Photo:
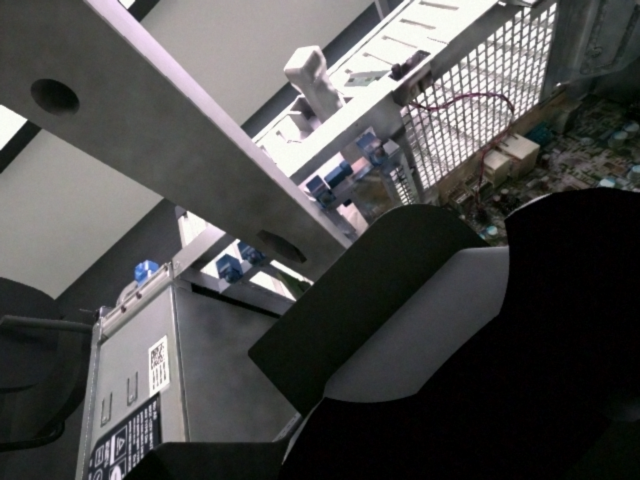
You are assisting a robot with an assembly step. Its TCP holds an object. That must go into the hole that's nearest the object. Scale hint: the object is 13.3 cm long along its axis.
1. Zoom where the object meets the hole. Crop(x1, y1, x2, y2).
crop(230, 210, 340, 320)
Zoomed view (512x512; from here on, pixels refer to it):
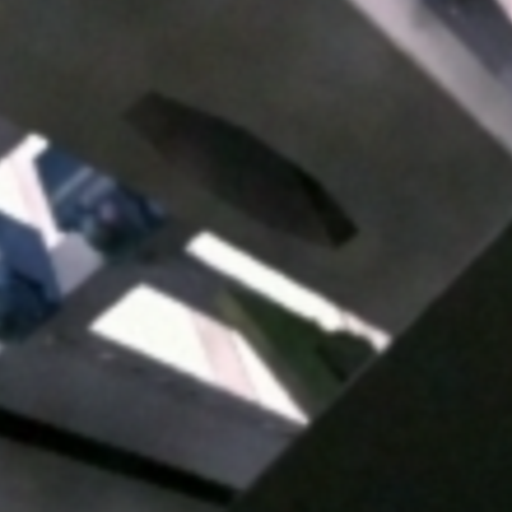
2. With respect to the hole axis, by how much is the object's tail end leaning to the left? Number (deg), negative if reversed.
-13
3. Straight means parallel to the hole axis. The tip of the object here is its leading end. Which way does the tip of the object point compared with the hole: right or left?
Left
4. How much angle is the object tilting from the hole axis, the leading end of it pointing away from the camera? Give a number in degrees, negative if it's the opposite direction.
-8
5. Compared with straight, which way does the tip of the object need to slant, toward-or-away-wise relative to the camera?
Away from the camera
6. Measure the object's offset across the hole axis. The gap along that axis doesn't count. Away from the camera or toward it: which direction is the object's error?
Away from the camera.
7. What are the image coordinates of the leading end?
(298, 320)
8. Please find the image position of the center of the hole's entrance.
(254, 179)
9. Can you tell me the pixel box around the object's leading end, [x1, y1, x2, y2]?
[211, 286, 367, 346]
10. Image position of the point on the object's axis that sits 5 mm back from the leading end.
(329, 357)
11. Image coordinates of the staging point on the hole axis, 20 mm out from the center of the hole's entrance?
(334, 343)
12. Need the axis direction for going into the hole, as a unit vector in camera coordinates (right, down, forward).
[-0.42, -0.67, 0.61]
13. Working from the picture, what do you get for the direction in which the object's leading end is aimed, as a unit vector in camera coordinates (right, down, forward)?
[-0.62, -0.63, 0.46]
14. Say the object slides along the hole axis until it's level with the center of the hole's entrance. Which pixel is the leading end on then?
(262, 243)
